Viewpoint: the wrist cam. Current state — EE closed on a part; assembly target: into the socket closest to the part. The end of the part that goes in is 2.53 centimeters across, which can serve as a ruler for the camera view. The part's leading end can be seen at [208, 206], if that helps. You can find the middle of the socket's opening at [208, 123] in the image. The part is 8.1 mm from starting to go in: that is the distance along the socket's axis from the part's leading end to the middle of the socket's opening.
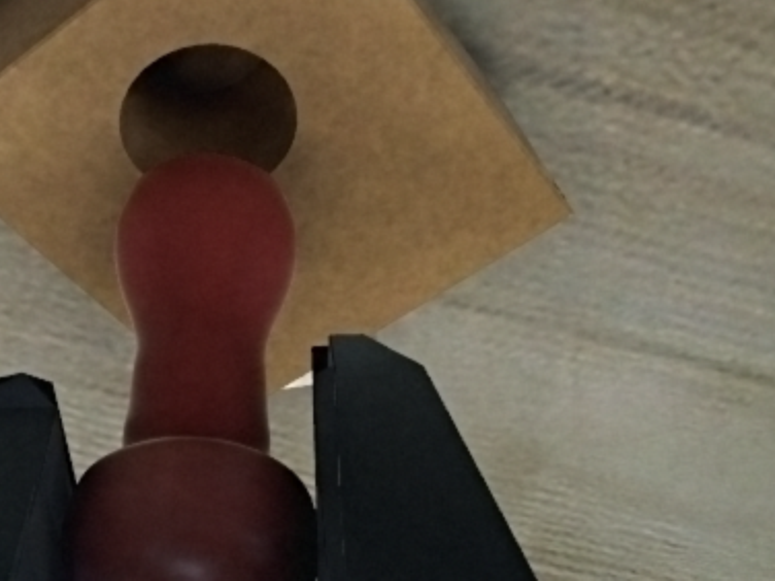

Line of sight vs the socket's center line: 31°
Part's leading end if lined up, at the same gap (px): [211, 153]
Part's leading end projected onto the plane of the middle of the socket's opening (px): [205, 175]
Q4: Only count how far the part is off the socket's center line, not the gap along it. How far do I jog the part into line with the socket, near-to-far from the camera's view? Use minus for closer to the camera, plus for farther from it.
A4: -9.1 mm
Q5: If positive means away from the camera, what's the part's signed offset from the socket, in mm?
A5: +9.1 mm
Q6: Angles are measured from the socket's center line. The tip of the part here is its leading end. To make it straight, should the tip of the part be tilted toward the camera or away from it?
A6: The tip should be tilted 12° away from the camera.
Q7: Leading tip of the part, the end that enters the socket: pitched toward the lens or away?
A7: Toward the lens
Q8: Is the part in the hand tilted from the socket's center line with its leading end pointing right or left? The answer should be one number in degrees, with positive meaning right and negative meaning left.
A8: 6
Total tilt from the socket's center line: 14°
